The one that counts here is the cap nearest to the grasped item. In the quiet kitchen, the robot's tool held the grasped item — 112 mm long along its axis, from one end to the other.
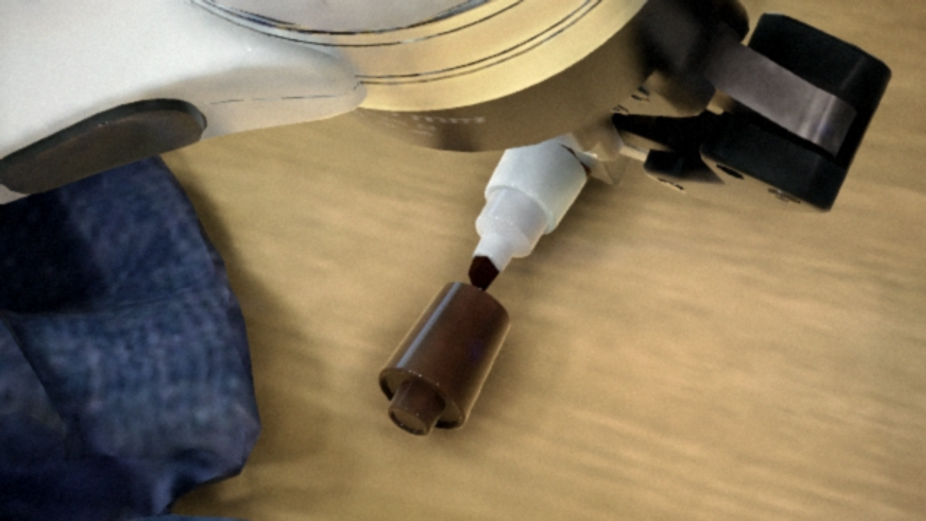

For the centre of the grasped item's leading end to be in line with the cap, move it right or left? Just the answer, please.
right

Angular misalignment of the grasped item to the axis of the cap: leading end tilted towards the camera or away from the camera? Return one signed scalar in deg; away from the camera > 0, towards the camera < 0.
0

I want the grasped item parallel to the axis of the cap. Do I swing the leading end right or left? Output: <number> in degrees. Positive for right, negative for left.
0

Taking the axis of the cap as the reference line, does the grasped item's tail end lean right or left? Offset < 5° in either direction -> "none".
none
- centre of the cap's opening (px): (476, 306)
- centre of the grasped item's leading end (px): (473, 291)
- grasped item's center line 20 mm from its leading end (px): (519, 213)
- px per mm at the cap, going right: 5.2
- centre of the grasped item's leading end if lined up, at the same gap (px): (482, 295)
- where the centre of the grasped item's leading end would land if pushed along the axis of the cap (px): (466, 302)
